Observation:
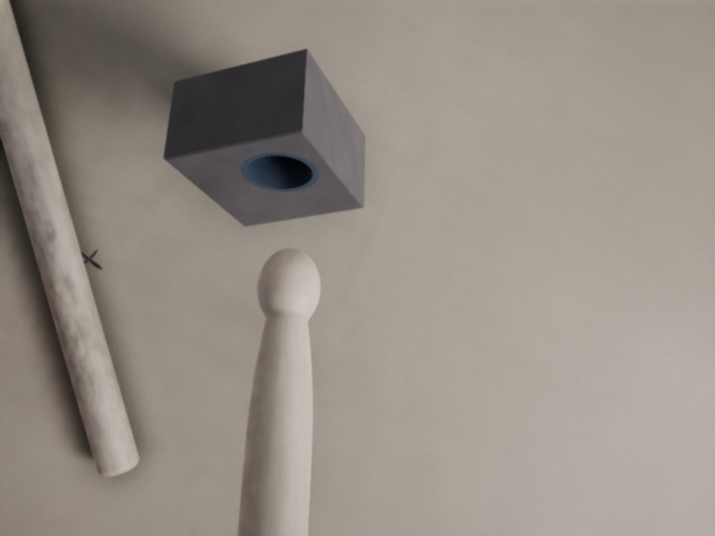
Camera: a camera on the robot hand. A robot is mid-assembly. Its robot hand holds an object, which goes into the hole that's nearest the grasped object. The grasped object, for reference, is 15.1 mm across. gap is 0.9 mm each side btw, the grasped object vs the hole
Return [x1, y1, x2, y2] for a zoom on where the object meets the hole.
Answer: [130, 100, 540, 510]
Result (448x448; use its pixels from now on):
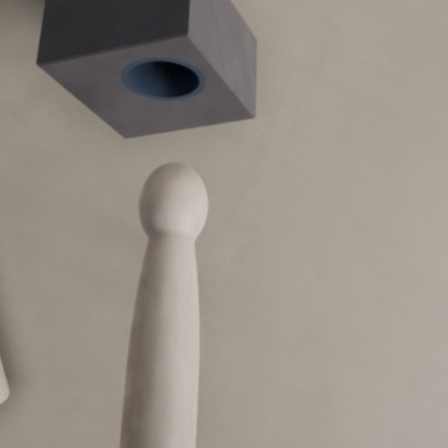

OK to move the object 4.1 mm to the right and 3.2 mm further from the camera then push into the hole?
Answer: No. That move goes the wrong way. Shift the object 4.1 mm to the left and 3.2 mm further from the camera. Then guide it straight in.
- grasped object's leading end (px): (176, 164)
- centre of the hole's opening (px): (163, 80)
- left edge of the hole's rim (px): (127, 77)
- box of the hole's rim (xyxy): [127, 61, 199, 97]
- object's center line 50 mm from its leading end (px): (160, 394)
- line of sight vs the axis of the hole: 60°
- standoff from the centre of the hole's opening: 23.0 mm
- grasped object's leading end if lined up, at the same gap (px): (157, 168)
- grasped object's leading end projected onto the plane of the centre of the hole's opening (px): (181, 74)
